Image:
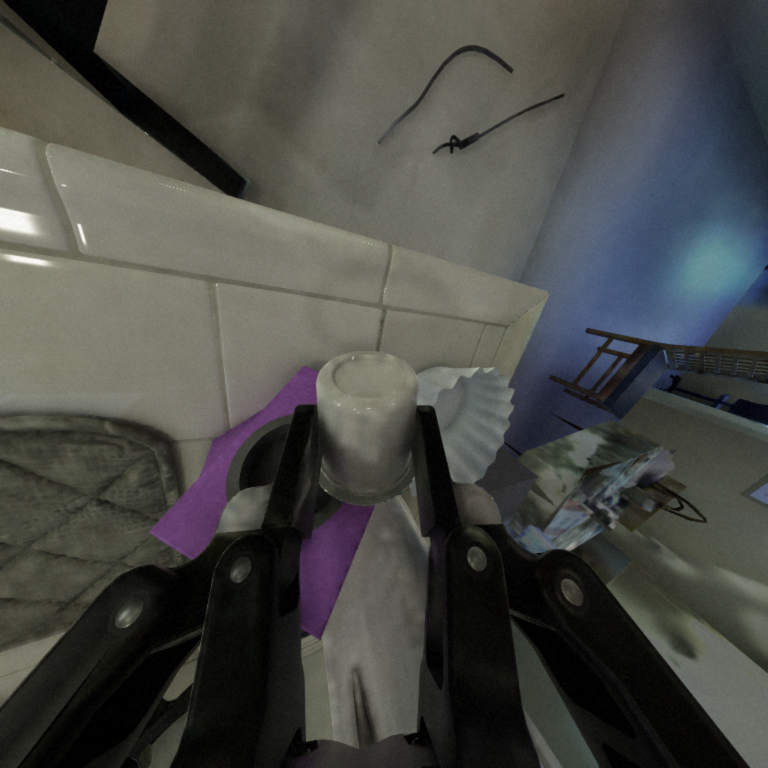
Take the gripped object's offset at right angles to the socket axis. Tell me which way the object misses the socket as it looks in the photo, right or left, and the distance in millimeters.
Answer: Right, 34 millimeters

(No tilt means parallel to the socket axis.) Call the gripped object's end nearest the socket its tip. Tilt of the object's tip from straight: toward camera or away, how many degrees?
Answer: Toward, 16°

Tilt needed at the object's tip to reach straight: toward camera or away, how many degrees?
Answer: Away, 16°

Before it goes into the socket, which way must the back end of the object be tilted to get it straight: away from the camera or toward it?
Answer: The back end must be tilted 16° toward the camera.
